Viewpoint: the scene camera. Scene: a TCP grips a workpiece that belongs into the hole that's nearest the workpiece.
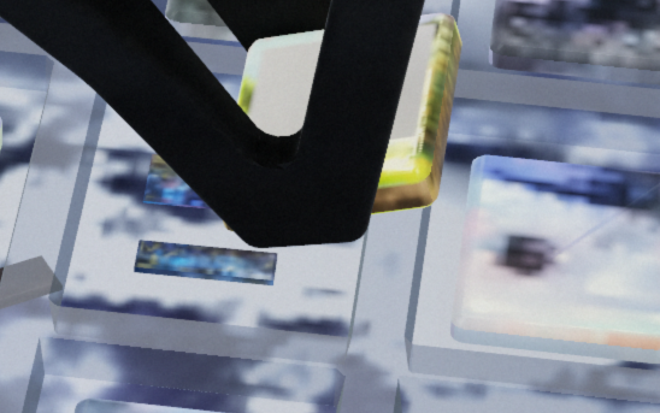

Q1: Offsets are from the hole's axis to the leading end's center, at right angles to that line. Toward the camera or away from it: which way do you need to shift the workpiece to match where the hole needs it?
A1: Away
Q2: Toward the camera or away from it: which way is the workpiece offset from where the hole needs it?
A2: Toward
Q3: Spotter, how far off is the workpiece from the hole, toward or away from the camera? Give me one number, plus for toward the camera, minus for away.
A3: +1 mm
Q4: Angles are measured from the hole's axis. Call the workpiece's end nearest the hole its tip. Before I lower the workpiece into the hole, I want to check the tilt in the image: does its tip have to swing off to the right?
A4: No
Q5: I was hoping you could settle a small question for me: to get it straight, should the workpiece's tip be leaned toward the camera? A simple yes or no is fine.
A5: No
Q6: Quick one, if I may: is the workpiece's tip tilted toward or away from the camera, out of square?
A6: Toward
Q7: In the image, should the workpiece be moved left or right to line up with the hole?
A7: Left
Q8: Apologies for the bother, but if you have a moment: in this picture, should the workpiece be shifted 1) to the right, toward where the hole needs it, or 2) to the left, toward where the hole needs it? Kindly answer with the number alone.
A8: 2
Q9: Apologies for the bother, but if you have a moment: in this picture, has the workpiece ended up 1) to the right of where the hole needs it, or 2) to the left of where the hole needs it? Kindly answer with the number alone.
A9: 1
